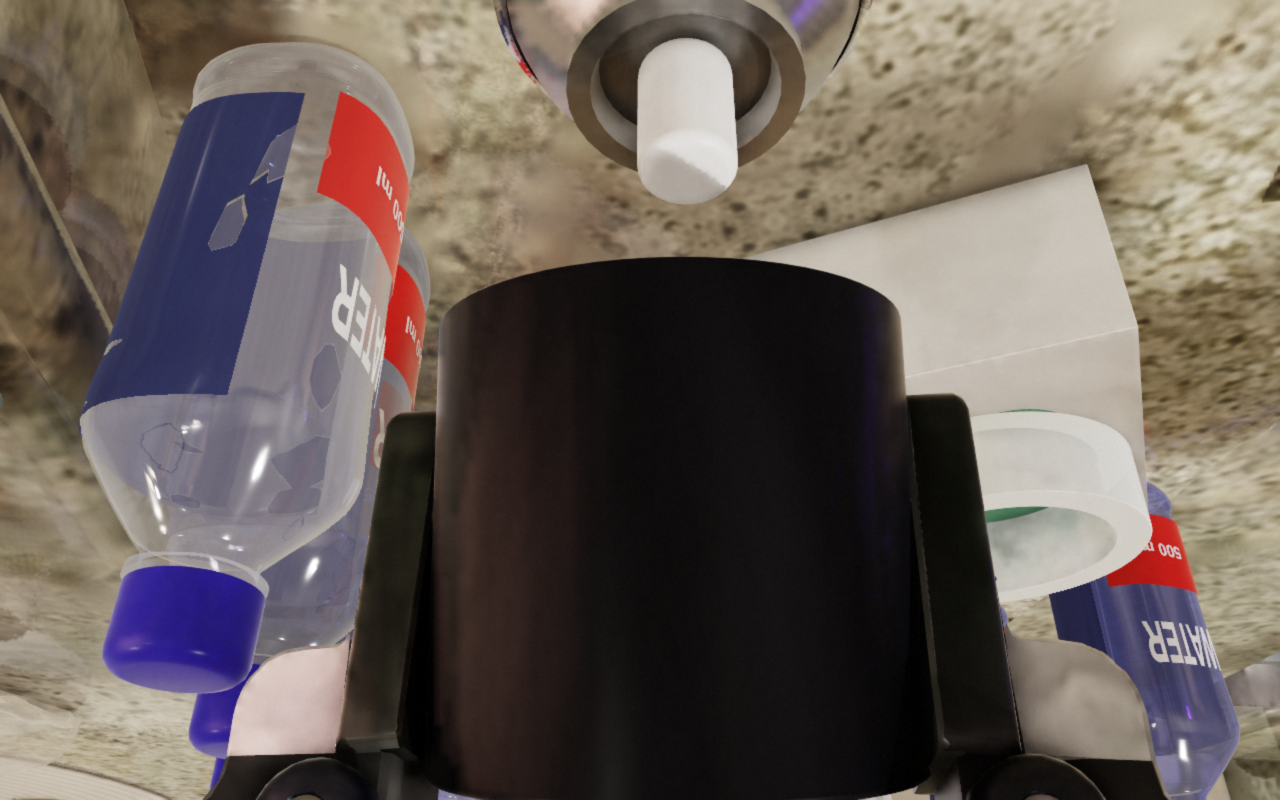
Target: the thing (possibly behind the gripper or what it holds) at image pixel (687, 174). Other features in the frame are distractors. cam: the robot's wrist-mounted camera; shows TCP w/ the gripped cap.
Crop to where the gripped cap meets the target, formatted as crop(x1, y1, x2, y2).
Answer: crop(360, 0, 1050, 690)
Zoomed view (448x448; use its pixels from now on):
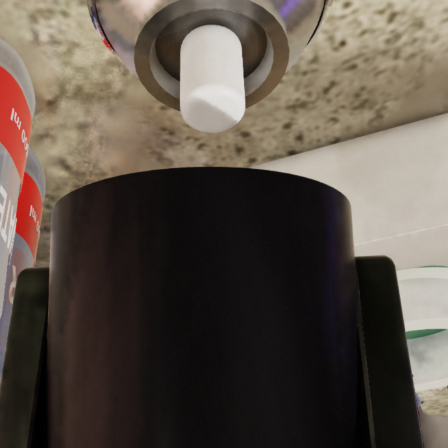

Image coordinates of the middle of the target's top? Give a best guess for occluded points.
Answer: [212, 113]

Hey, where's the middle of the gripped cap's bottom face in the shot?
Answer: [200, 218]

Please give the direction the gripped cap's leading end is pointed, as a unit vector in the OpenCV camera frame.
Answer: [-0.01, -0.97, 0.23]

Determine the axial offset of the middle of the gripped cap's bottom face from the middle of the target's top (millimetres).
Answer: 19.1 mm

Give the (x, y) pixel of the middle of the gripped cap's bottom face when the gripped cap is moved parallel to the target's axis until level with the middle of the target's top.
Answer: [199, 136]

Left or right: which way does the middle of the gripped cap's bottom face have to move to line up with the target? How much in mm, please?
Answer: right, 2.6 mm

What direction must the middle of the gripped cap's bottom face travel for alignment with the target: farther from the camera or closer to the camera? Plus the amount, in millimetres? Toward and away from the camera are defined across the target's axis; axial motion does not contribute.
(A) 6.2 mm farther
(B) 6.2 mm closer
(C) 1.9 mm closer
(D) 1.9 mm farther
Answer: B

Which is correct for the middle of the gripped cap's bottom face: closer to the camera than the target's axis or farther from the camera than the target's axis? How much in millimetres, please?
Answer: farther, 6.2 mm

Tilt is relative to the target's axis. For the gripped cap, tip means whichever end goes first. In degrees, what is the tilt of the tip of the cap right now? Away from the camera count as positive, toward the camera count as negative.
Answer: -19°

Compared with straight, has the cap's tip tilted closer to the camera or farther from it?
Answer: Closer to the camera.
